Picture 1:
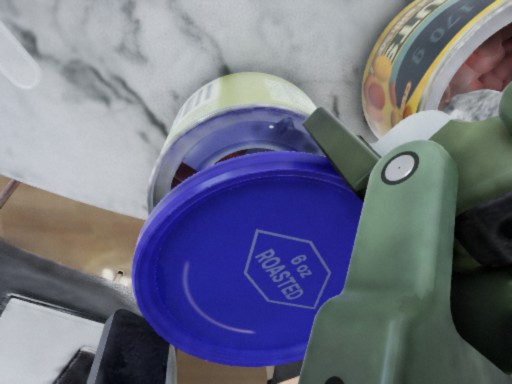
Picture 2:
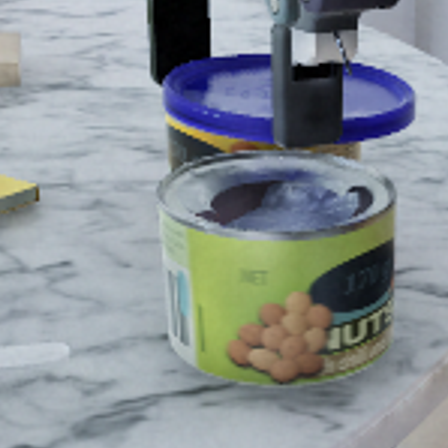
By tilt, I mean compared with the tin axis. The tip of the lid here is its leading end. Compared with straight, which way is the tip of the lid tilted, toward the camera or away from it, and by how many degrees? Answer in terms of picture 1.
Toward the camera, 2°

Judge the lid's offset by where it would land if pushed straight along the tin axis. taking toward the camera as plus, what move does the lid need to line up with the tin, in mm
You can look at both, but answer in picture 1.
+4.9 mm

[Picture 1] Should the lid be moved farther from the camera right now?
No

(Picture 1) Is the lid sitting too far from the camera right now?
Yes

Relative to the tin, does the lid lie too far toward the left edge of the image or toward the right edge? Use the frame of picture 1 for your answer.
It lies too far toward the right edge.

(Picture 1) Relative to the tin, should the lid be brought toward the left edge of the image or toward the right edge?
It should be brought toward the left edge.
